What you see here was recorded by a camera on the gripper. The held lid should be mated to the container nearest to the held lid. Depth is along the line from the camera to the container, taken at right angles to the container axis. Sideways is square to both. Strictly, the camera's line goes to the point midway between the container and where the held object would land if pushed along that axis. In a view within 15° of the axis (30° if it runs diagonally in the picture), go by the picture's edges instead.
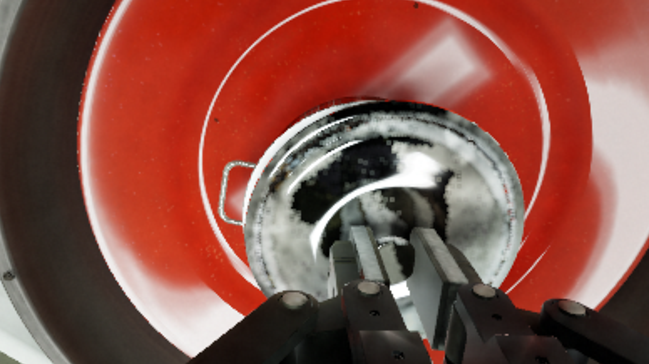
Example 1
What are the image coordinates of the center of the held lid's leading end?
(381, 236)

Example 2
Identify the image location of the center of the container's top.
(363, 221)

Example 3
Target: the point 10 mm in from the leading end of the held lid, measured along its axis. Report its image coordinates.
(387, 250)

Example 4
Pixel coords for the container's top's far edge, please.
(394, 315)

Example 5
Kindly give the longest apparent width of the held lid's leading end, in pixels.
282

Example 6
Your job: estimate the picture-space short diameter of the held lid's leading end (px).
242

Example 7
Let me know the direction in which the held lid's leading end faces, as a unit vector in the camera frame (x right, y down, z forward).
[0.02, -0.42, 0.91]

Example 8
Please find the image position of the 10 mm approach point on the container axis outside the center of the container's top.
(367, 232)

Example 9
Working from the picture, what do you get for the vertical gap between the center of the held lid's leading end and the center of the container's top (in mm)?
29

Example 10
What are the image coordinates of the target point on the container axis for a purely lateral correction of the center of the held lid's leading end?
(374, 257)

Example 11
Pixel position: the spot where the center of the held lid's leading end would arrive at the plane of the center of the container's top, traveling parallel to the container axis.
(370, 202)

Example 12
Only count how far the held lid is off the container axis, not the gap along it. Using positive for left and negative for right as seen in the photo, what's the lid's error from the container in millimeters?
-5 mm

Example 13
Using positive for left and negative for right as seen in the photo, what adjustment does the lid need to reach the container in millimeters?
+5 mm

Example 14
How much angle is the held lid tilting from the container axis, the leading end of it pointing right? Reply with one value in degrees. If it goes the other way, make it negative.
0

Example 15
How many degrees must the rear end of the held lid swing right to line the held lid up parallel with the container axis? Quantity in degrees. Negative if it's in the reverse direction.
0

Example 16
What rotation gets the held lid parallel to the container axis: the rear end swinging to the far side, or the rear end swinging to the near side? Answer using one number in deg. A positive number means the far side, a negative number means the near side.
0

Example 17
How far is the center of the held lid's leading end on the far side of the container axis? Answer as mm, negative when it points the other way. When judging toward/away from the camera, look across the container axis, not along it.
-7

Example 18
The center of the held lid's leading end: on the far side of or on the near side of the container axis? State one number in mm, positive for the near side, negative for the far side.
7
